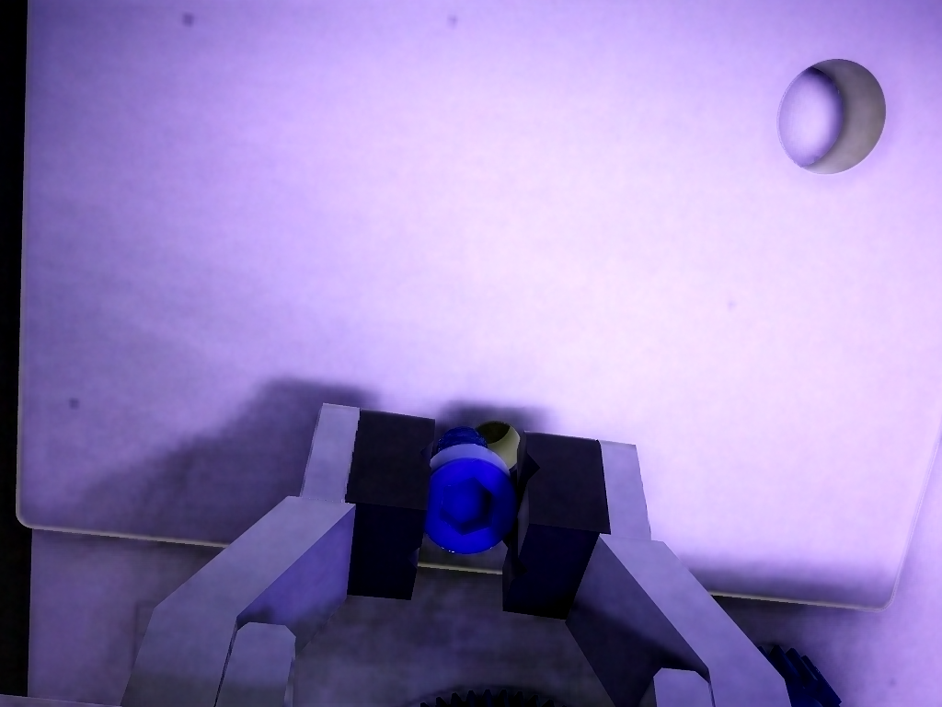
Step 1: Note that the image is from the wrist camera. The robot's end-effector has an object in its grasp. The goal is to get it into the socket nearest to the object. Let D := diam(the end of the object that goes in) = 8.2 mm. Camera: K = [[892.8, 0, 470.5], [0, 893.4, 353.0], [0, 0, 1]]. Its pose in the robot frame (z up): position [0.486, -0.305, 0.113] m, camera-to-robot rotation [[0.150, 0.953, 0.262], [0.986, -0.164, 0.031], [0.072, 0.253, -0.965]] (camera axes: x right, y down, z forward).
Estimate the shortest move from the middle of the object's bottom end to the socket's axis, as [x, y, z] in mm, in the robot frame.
[1.6, 5.2, 0.0]

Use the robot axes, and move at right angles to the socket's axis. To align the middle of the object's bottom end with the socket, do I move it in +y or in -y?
+y

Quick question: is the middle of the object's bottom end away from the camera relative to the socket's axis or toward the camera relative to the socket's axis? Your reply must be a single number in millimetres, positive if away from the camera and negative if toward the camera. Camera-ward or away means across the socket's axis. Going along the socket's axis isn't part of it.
-2

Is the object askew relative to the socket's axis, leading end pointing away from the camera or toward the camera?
Away

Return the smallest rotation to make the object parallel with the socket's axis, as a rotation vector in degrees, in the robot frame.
[-1, 7, 0]

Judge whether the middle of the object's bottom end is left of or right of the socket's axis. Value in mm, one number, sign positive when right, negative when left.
-5

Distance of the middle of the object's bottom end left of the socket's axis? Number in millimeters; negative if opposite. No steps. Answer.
5

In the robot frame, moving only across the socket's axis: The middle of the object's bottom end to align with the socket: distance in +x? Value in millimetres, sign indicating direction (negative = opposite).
2

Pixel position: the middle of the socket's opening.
[493, 448]

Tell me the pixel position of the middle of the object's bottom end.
[462, 451]

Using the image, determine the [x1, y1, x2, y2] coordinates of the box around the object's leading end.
[436, 426, 487, 476]

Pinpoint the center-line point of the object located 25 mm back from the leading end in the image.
[468, 497]

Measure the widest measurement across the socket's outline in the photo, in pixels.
55 px

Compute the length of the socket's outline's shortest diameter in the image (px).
51 px

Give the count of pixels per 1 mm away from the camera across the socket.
5.7

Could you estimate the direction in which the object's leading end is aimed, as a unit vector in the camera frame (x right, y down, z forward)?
[-0.04, -0.13, 0.99]

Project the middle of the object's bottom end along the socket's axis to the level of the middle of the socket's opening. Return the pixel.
[461, 444]

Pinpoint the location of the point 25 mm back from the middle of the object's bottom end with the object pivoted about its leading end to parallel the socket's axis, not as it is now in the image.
[474, 519]

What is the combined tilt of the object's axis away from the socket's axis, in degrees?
7°
